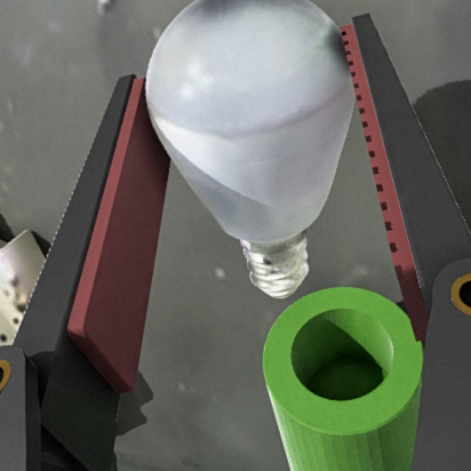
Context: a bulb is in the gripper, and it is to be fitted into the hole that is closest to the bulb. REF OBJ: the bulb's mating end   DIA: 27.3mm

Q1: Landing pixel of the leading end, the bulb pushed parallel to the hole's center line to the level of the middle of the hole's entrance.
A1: (301, 370)
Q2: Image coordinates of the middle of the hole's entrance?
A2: (341, 351)
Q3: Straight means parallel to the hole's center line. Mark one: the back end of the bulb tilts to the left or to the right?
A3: right
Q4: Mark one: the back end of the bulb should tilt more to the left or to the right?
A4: left
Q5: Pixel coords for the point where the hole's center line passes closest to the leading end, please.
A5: (325, 272)
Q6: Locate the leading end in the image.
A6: (282, 292)
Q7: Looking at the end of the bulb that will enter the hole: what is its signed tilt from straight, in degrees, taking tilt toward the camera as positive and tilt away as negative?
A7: 12°
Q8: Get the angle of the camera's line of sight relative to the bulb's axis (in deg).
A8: 54°
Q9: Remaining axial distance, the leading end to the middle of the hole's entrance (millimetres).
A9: 34.6 mm
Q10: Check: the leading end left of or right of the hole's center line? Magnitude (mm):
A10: Left, 13.3 mm
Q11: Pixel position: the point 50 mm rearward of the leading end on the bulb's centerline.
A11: (256, 127)
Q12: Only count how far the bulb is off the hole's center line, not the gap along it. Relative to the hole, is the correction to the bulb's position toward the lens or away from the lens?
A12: Away from the lens
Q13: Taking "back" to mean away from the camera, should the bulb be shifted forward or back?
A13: back
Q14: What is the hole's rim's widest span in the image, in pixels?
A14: 102 px
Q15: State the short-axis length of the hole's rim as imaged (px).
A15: 92 px
